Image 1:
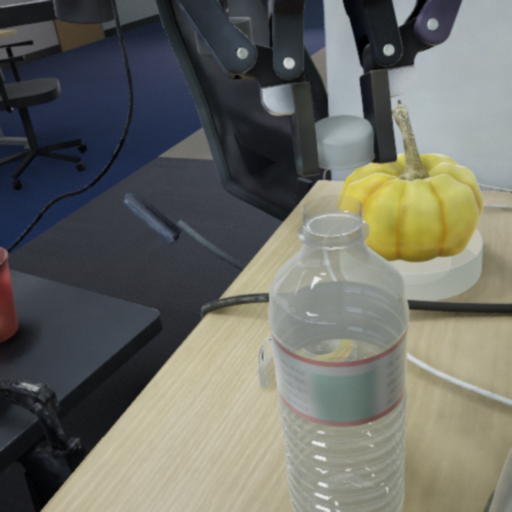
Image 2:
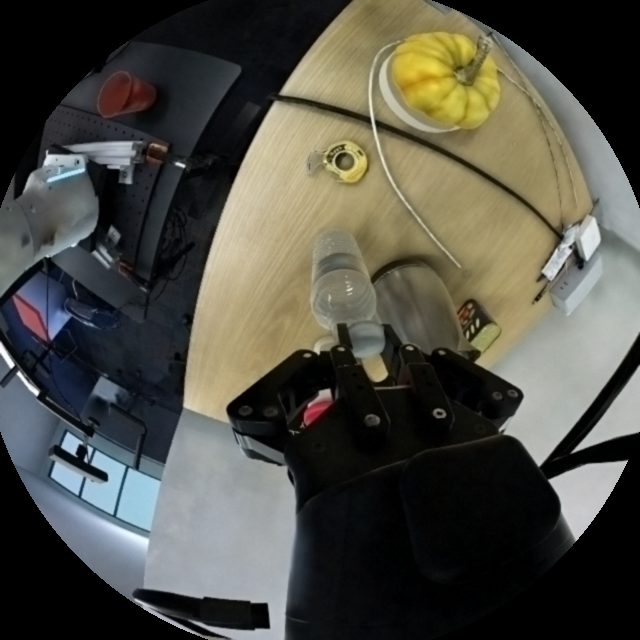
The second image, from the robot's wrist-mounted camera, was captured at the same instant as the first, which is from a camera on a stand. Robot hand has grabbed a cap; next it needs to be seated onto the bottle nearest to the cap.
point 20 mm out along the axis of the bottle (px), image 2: [349, 348]
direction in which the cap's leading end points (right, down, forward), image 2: [0.01, -0.74, 0.67]
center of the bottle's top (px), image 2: [347, 330]
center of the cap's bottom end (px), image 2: [364, 333]
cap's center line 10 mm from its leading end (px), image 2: [366, 345]

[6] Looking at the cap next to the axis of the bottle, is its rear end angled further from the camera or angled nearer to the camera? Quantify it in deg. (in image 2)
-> 8° further
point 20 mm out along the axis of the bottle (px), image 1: [330, 178]
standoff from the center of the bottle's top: 23 mm
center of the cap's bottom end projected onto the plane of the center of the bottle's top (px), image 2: [360, 313]
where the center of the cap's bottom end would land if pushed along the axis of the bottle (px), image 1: [343, 202]

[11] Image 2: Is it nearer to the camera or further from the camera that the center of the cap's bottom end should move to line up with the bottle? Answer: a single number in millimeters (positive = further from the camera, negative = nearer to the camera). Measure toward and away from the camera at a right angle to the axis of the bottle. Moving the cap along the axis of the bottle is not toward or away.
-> 16
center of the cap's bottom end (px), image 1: [342, 153]
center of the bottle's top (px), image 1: [332, 222]
